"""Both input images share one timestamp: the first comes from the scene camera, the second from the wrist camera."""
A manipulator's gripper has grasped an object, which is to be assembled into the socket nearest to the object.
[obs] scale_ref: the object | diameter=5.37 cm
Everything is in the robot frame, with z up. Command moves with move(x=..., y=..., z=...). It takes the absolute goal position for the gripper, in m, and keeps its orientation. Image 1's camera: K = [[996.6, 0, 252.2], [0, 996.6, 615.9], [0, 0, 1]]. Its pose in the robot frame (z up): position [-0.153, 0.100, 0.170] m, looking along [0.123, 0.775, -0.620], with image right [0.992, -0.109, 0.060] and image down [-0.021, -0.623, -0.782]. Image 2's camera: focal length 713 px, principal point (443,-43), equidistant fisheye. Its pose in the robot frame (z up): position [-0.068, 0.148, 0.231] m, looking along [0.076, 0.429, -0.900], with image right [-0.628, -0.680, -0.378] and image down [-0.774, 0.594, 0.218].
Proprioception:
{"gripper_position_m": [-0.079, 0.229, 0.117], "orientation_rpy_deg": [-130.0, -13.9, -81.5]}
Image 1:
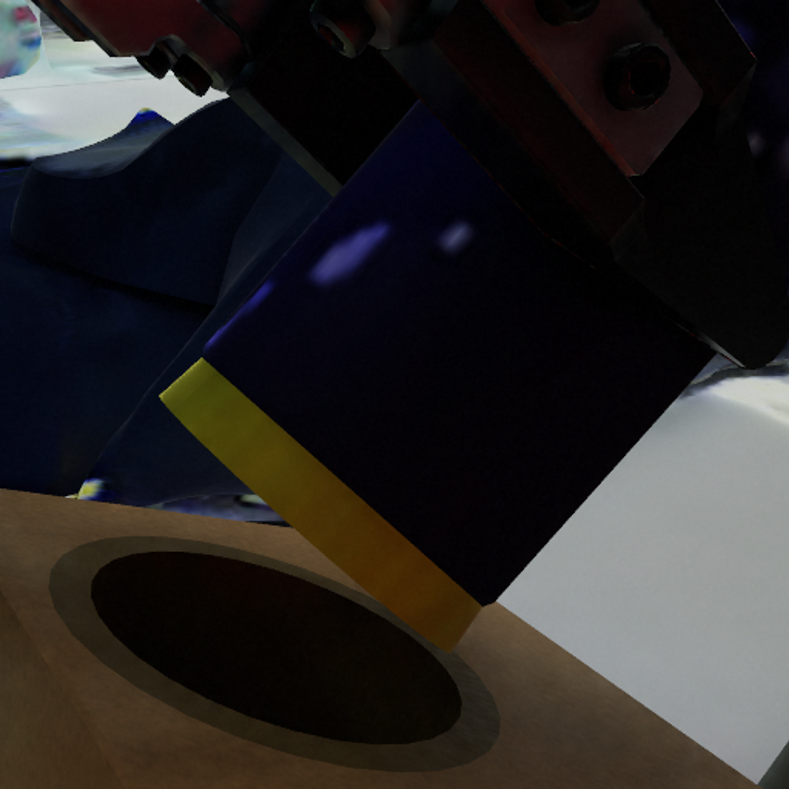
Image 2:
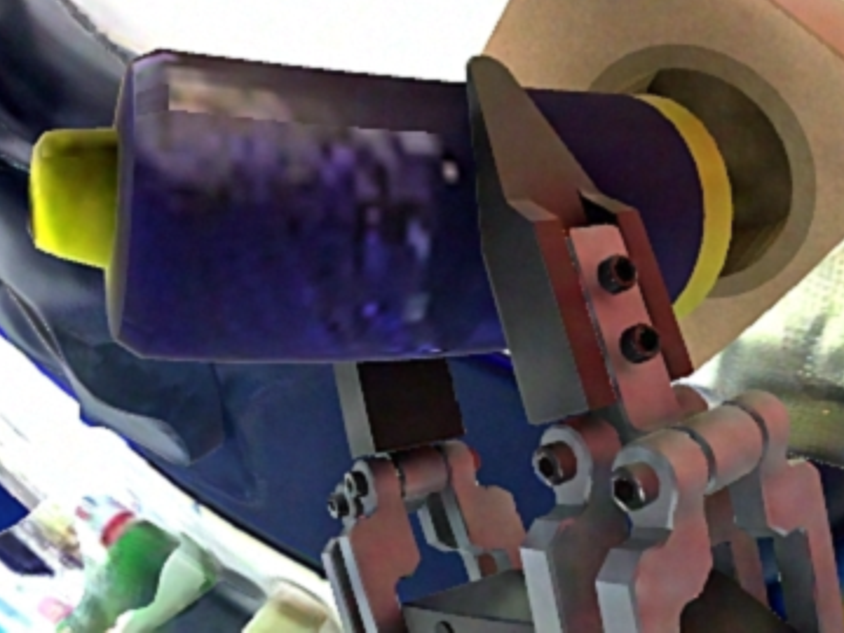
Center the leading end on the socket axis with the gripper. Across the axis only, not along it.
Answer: move(x=-0.079, y=0.224, z=0.118)

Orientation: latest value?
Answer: [-130.0, -13.9, -81.5]
